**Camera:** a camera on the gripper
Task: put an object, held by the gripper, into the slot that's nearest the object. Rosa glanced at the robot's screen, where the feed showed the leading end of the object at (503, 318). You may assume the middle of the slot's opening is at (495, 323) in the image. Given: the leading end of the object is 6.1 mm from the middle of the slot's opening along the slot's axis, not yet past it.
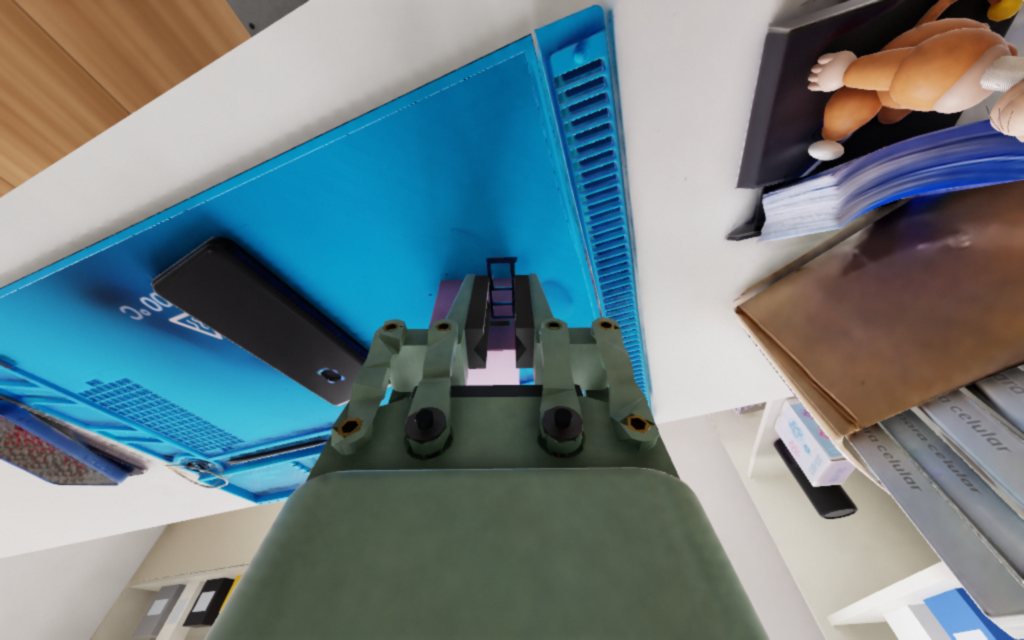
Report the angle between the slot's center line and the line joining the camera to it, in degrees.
47.7 degrees
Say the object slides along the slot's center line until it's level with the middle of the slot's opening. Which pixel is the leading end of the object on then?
(503, 325)
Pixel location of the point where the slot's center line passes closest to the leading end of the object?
(494, 315)
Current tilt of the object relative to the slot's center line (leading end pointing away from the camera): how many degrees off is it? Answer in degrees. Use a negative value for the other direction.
-5.4
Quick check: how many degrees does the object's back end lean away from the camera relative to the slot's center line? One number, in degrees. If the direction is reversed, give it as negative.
5.4
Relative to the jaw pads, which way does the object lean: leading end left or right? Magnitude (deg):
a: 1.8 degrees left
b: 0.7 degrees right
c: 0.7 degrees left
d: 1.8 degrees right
d
